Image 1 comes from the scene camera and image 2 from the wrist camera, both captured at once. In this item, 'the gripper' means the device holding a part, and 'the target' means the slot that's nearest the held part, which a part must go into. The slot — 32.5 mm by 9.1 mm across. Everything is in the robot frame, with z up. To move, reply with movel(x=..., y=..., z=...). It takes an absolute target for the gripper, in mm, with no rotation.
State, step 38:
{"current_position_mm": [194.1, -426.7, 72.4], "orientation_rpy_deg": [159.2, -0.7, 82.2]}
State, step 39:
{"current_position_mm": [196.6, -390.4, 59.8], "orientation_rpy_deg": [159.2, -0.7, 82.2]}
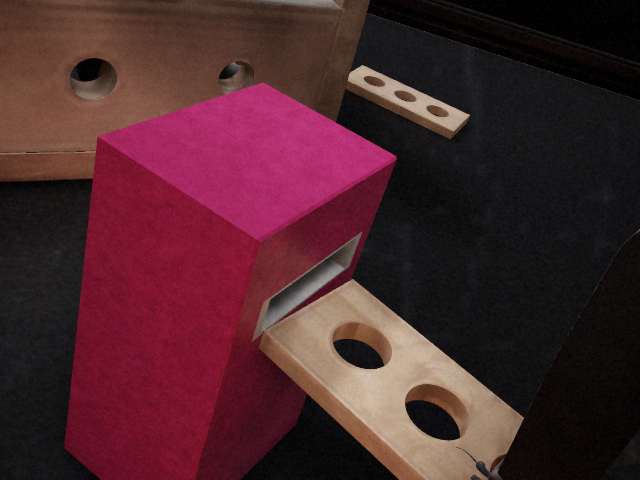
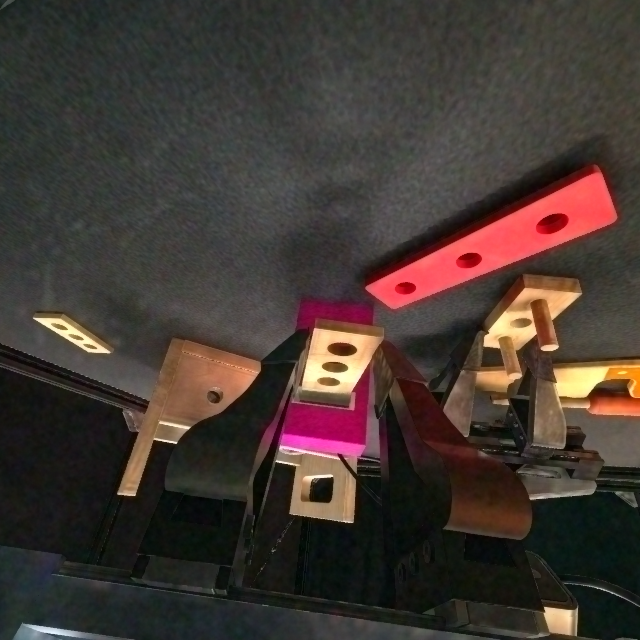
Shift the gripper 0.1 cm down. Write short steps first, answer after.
Now at [196.6, -390.4, 59.8]
Move by [0.0, 0.0, -1.0]
x: 196.6 + 0.0 = 196.6
y: -390.4 + 0.0 = -390.4
z: 59.8 - 1.0 = 58.8
=> movel(x=196.6, y=-390.4, z=58.8)
